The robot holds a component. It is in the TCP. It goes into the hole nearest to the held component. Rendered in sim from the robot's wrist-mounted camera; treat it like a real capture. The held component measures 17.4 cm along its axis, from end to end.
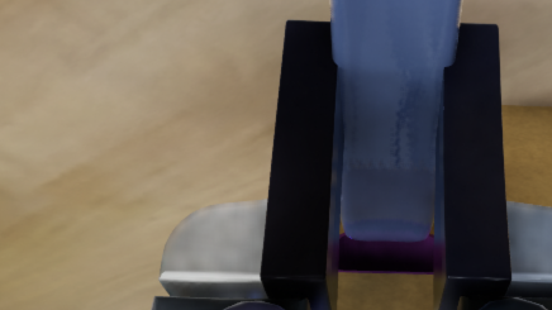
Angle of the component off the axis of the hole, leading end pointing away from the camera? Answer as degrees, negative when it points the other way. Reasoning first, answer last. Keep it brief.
If it were straight, the component would be seen about 34° from end-on
It's seen about 21° from end-on
Its back end leans 34 - 21 = 13° toward the camera, so its leading end points away from the camera
Answer: 13
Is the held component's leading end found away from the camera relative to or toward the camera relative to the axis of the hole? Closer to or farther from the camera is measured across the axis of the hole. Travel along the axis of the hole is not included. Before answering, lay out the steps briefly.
Leading end at [386, 236], hole at [388, 249]
Gap along the axis ≈ 2.6 mm
Pushed straight in, it lands at [386, 243]
Its miss has a component of 6.1 px away from the camera
Scale that way ≈ 3.94 px/mm
Offset = 6.1 / 3.94 = 1.5 mm
Answer: away
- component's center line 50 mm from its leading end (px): [390, 122]
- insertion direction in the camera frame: [-0.07, 0.66, 0.75]
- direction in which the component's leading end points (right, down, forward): [-0.07, 0.46, 0.88]
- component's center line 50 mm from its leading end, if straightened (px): [392, 63]
